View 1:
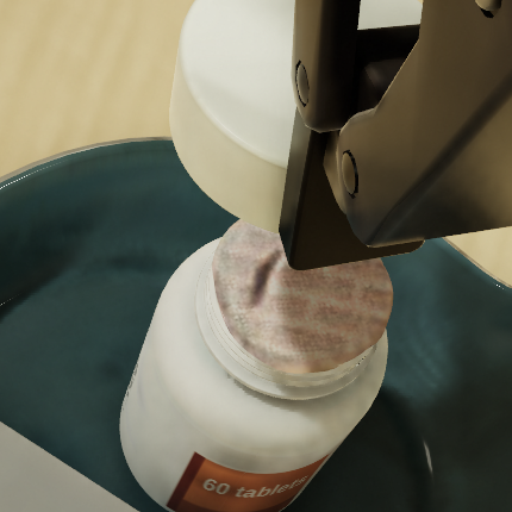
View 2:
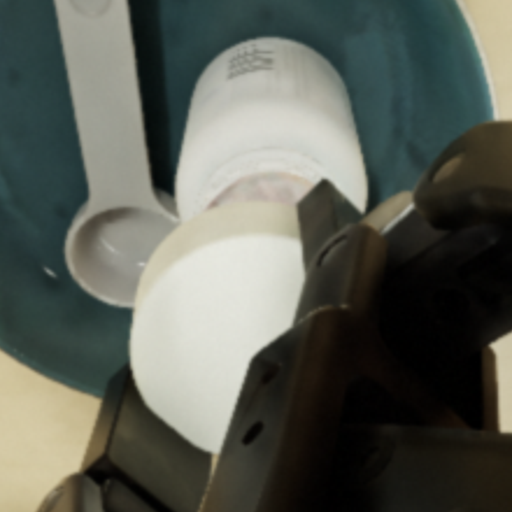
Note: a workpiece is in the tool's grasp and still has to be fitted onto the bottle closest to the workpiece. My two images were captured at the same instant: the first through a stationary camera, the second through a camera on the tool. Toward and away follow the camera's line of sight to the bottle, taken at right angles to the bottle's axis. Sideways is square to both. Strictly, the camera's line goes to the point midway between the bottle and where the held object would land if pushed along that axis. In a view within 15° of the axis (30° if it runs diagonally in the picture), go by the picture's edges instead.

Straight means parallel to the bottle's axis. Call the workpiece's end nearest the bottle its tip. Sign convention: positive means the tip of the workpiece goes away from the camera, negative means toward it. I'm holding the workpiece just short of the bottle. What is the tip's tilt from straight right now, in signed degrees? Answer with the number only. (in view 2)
7
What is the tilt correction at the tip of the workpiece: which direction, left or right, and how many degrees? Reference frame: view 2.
Right, 3°
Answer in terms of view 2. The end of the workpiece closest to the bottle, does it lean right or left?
It leans left.
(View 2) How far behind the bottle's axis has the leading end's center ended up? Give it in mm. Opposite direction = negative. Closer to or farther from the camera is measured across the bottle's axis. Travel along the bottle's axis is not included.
-12.3
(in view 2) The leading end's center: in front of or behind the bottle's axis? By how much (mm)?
12.3 mm in front
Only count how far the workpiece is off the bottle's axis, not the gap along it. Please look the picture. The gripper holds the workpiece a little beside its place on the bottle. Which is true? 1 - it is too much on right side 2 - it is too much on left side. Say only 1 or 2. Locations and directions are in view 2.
2
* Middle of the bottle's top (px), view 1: [306, 285]
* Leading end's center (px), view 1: [306, 128]
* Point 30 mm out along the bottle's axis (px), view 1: [347, 212]
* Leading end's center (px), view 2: [254, 312]
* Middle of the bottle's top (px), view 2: [272, 244]
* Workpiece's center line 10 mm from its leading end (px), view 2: [256, 336]
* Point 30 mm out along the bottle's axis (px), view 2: [273, 311]
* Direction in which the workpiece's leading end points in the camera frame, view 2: [-0.08, -0.41, 0.91]
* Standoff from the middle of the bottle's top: 49.6 mm
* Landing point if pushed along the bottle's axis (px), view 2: [256, 198]
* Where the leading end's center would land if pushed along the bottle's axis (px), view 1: [243, 265]
